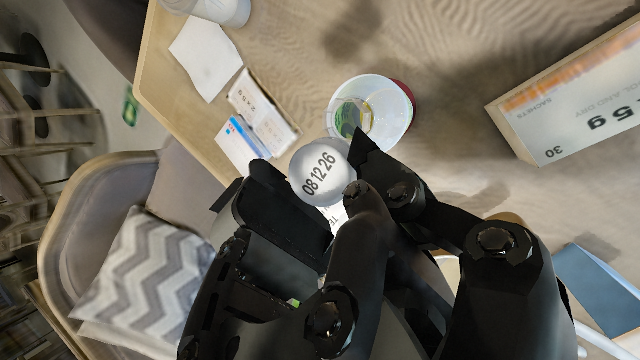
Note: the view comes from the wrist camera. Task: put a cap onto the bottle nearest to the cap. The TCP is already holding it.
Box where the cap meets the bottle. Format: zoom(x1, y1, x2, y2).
zoom(230, 60, 430, 260)
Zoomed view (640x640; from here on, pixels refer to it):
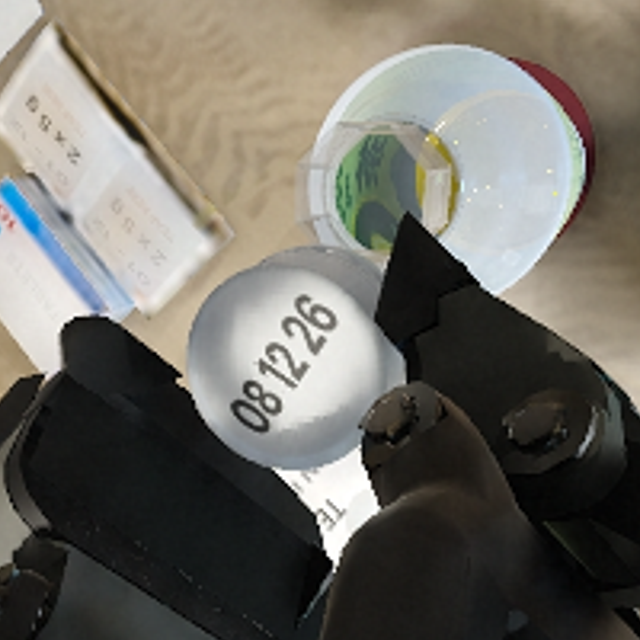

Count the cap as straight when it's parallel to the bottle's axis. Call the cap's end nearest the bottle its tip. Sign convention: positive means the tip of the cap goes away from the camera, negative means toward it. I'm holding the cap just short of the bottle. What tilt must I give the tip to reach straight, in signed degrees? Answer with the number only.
-3.4

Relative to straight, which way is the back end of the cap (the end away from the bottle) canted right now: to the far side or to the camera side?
Camera side

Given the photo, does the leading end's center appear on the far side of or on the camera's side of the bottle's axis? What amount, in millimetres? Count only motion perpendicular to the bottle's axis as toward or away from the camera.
Far side, 10.5 mm

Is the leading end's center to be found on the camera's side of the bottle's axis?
No

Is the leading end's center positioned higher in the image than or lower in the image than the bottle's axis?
Lower

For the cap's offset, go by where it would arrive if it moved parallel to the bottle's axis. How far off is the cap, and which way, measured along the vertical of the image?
19.9 mm toward the bottom
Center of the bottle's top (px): (361, 197)
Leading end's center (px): (321, 340)
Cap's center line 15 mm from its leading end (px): (291, 362)
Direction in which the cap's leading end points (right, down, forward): [0.33, -0.27, 0.90]
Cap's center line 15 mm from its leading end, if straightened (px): (285, 363)
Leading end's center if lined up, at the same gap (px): (331, 201)
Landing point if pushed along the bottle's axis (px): (350, 322)
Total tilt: 3.4°
